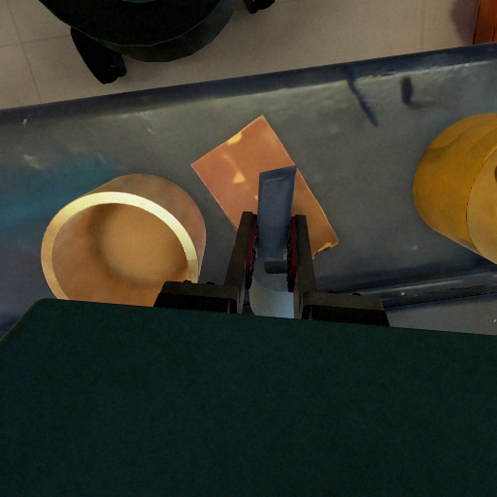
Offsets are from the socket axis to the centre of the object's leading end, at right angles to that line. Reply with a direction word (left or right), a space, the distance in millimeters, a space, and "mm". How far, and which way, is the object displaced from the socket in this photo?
left 5.6 mm

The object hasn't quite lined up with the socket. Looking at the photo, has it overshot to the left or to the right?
It has overshot to the left.

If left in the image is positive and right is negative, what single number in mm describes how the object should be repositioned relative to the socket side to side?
-5.6 mm

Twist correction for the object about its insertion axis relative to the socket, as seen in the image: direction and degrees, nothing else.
counterclockwise 8°

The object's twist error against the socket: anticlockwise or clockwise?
The twist error is clockwise.

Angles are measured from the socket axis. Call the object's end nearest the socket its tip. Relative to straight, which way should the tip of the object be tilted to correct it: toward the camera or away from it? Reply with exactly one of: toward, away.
away

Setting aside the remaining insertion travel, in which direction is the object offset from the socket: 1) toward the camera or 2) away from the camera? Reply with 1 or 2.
1

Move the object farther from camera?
Yes
